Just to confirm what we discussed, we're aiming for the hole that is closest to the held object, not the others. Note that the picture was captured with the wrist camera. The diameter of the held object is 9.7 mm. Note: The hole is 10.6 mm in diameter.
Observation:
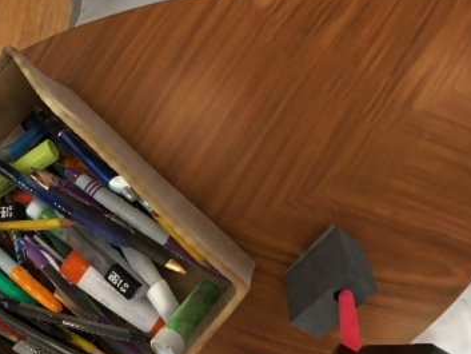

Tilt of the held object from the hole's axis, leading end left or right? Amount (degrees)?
Right, 4.1 deg

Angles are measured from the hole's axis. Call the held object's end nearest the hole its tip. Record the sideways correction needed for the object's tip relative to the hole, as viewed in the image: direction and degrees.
Left, 4.1°

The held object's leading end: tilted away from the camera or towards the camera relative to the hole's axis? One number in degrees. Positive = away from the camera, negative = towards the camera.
+12.3

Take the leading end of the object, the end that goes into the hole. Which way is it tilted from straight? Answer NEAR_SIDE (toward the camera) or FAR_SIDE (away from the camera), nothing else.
FAR_SIDE

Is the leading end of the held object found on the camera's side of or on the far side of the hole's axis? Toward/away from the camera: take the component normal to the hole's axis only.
Camera's side

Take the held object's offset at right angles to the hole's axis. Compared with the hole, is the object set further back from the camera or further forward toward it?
Further forward

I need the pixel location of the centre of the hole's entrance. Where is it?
(341, 295)

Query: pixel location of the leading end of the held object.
(345, 294)

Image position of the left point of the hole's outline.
(333, 297)

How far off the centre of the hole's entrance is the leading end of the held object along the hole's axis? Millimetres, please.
3.2 mm

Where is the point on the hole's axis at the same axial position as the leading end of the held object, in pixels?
(342, 298)

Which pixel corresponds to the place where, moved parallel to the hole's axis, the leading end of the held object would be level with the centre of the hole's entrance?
(344, 290)
